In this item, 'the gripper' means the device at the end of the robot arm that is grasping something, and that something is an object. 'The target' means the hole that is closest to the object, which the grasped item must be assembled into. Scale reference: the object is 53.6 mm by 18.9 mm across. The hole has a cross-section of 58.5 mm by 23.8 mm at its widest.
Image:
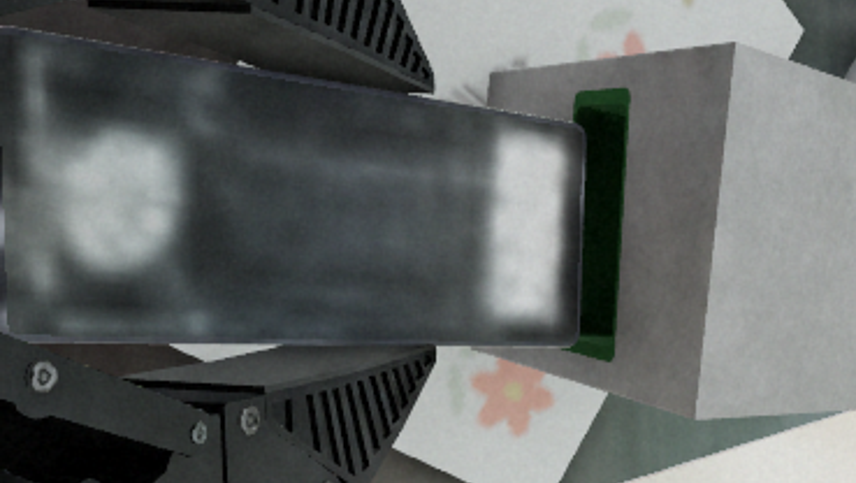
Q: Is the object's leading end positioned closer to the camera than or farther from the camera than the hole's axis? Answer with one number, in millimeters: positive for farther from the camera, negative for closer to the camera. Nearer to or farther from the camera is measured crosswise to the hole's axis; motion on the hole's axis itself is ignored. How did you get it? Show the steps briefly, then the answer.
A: Leading end at (570, 236), hole at (594, 224)
Gap along the axis ≈ 4.3 mm
Pushed straight in, it lands at (584, 238)
Its miss has a component of 7.9 px farther from the camera
Scale that way ≈ 2.3 px/mm
Offset = 7.9 / 2.3 = 3.4 mm
Answer: 3.4

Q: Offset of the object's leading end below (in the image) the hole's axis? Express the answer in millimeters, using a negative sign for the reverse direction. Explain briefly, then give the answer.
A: Leading end at (570, 236), hole at (594, 224)
Gap along the axis ≈ 4.3 mm
Pushed straight in, it lands at (584, 238)
Its miss has a component of 14.4 px down in the image
Scale that way ≈ 4.03 px/mm
Offset = 14.4 / 4.03 = 3.6 mm
Answer: 3.6

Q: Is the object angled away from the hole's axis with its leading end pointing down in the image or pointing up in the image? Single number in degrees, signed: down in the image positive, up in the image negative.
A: -2

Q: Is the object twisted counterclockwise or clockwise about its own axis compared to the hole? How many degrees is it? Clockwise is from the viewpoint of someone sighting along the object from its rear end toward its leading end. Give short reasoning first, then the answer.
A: Across its leading end, its midline runs from (564, 341) to (576, 128)
Matched to the hole, that would run from (563, 341) to (577, 128)
So it's rolled about 1° counterclockwise
Answer: Counterclockwise, 1 degree

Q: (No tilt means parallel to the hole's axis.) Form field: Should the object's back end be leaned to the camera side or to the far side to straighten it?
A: The back end should be leaned 8° to the camera side.

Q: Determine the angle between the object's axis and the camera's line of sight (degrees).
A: 65 degrees

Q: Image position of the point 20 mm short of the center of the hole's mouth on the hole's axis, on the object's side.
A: (523, 215)
